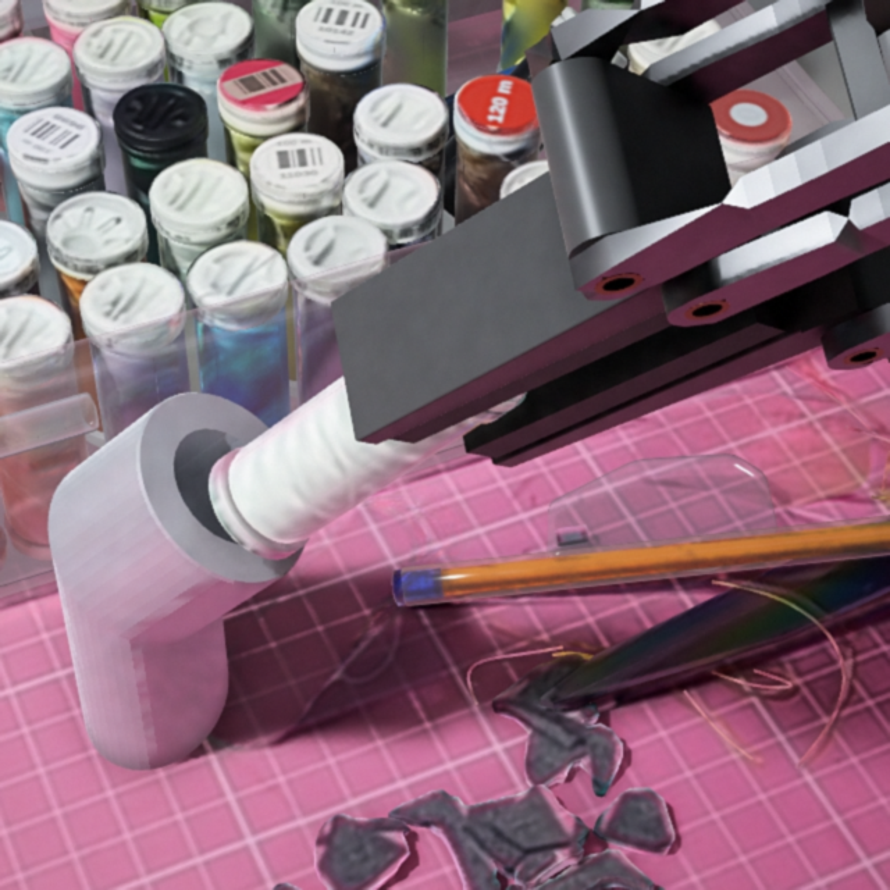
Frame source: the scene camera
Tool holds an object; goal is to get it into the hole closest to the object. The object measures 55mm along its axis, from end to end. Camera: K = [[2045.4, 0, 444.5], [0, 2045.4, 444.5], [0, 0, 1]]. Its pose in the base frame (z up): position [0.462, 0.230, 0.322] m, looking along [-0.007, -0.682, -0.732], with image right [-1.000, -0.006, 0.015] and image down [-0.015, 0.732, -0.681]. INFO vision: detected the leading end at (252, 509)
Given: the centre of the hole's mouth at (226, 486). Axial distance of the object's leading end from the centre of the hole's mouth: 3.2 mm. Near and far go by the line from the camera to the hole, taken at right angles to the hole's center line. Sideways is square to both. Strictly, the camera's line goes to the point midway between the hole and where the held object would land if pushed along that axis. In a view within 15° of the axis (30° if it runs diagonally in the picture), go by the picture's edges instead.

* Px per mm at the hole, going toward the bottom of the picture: 5.9
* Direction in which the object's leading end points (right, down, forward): [-0.68, 0.48, 0.55]
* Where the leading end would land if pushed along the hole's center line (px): (241, 517)
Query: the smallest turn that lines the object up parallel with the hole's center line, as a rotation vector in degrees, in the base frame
[-3, 1, -3]
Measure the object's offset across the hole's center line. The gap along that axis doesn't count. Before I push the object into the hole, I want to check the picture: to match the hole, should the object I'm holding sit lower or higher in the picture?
higher
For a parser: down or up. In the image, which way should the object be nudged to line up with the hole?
up
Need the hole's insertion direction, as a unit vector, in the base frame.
[0.65, -0.10, -0.75]
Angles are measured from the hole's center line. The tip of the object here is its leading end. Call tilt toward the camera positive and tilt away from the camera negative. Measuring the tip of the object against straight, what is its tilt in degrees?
+4.5°
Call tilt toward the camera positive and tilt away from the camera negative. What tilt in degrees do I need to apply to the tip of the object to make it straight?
-4.5°
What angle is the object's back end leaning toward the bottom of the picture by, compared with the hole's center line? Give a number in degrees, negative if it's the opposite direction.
-1.8
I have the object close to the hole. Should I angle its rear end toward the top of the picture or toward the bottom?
Bottom
